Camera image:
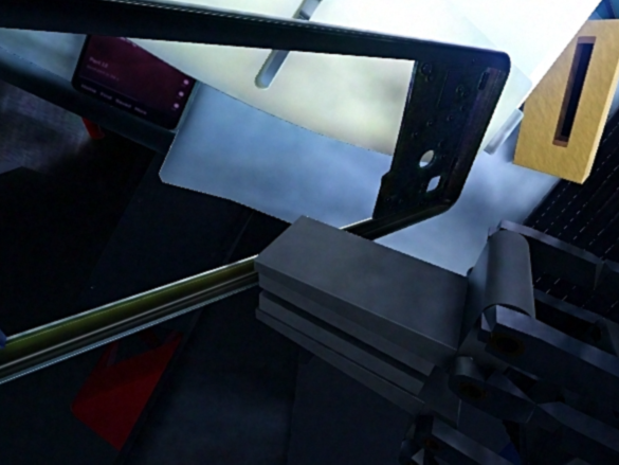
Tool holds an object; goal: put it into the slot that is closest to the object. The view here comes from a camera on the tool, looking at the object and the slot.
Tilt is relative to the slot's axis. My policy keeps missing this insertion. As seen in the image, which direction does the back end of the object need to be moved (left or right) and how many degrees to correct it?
Right, 8 degrees
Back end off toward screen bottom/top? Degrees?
Toward screen top, 4°
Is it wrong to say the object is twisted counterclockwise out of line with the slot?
Yes
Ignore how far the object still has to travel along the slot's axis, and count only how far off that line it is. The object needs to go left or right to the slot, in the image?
Left
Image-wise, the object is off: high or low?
Low
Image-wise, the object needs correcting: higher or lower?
Higher
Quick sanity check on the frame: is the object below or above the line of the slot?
Below
